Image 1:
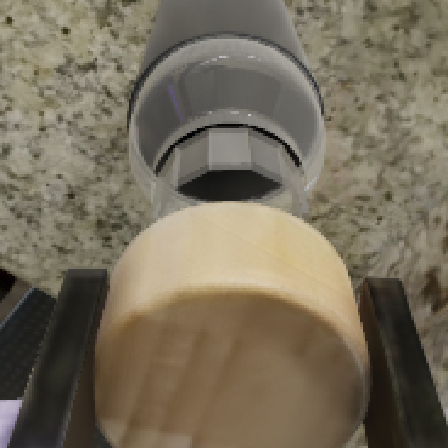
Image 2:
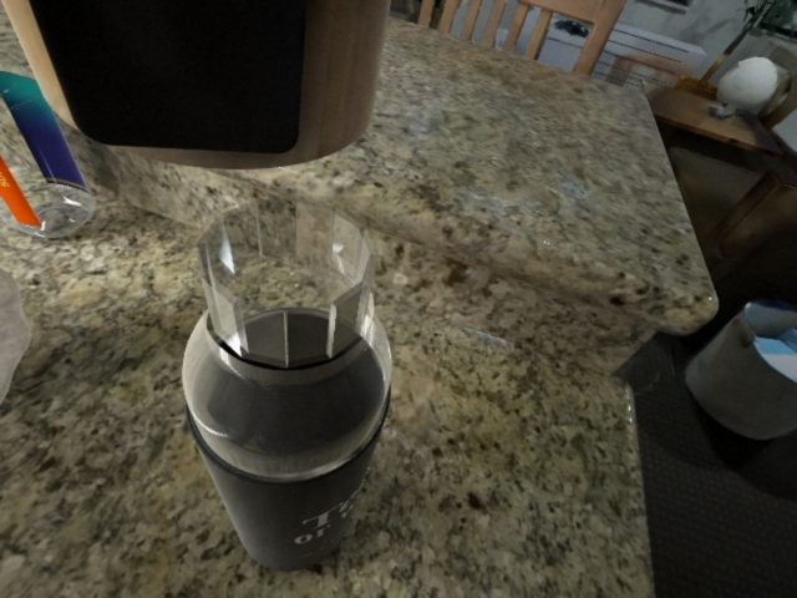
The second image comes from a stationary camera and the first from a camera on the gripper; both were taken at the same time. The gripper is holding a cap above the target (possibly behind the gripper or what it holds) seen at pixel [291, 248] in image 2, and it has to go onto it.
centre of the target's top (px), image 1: (231, 232)
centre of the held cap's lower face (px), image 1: (230, 302)
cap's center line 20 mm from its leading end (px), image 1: (230, 383)
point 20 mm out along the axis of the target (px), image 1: (233, 282)
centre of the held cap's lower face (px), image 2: (227, 87)
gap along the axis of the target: 38.5 mm
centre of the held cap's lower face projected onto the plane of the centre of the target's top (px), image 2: (247, 256)
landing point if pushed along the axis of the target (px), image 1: (226, 198)
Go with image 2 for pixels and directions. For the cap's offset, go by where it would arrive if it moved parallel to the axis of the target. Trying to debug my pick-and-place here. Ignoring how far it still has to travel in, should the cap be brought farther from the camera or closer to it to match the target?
Farther
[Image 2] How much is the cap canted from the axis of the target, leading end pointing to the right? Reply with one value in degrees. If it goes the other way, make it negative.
-1.0
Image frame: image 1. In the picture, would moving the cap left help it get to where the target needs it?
No
